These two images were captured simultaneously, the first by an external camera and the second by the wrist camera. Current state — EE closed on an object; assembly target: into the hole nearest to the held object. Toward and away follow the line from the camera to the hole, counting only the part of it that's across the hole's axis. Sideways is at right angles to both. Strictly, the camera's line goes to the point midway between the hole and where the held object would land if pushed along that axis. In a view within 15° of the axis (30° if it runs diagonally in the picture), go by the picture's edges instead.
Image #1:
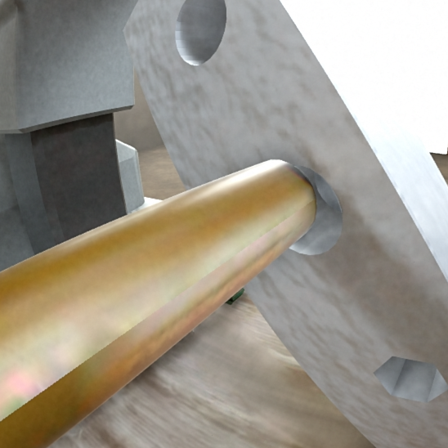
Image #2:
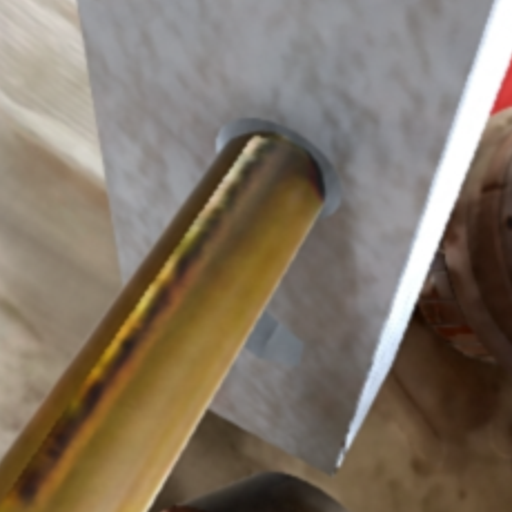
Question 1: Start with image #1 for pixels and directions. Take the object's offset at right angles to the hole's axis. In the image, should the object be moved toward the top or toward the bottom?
Bottom
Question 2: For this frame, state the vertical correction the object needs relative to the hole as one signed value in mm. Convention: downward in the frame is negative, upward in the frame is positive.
-5 mm
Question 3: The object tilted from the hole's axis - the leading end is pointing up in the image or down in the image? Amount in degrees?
0.4° up
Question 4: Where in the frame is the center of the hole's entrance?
(298, 211)
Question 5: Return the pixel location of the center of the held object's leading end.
(287, 196)
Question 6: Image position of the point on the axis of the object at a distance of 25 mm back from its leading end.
(217, 236)
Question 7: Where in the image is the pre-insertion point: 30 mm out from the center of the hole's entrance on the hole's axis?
(217, 264)
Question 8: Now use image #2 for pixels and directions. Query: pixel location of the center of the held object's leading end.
(280, 165)
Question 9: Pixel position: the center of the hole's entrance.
(277, 171)
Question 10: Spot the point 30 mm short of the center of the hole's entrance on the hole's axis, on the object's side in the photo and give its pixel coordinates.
(196, 291)
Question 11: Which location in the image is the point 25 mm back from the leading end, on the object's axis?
(211, 268)
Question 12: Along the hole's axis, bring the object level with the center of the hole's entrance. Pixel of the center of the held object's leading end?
(286, 157)
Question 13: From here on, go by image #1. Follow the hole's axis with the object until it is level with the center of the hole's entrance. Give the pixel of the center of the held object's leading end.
(292, 193)
